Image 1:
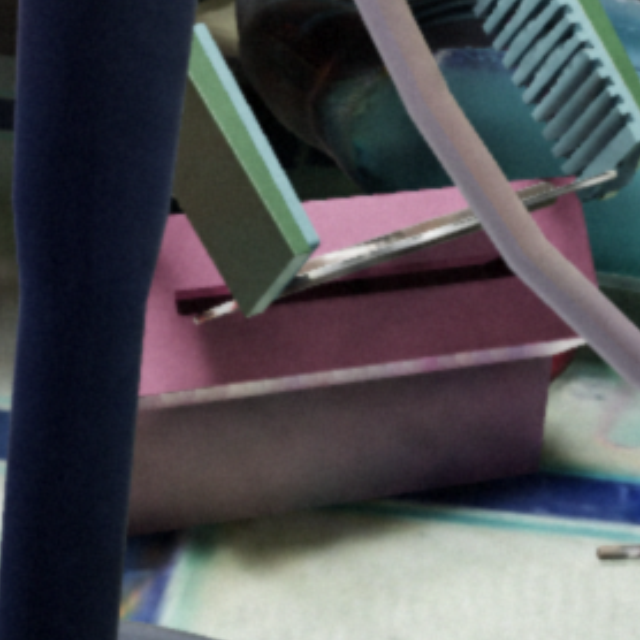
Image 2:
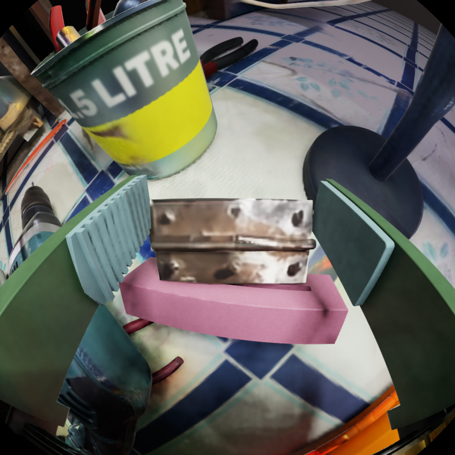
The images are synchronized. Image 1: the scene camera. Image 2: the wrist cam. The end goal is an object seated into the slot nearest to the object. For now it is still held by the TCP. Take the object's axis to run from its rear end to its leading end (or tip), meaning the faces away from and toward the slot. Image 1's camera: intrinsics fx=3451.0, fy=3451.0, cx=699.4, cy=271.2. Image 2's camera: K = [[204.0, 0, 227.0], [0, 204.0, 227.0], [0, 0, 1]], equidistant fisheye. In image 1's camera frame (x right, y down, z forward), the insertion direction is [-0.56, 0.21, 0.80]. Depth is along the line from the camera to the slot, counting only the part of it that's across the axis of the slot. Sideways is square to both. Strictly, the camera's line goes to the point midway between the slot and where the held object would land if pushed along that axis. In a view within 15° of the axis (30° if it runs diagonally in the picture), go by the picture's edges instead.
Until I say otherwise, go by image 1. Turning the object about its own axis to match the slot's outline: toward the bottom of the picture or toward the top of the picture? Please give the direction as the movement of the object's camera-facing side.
Up
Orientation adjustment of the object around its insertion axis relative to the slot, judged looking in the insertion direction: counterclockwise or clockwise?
clockwise
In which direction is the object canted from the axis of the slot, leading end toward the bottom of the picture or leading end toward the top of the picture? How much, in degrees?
Up, 1 deg
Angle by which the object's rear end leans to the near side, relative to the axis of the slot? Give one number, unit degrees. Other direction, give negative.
0
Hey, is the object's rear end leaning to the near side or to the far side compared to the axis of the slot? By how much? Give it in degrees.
0 deg
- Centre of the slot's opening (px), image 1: [352, 283]
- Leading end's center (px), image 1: [351, 268]
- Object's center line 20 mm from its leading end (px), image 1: [404, 247]
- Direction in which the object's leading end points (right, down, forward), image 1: [-0.56, 0.20, 0.80]
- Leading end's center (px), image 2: [233, 283]
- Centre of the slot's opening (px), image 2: [234, 282]
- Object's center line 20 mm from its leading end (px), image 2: [235, 243]
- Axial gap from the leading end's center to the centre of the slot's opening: 0.9 mm
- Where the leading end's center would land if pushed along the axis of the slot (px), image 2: [233, 285]
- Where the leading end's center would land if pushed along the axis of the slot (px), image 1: [349, 269]
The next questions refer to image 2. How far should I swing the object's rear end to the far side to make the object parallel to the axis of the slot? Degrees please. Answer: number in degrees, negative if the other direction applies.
-1
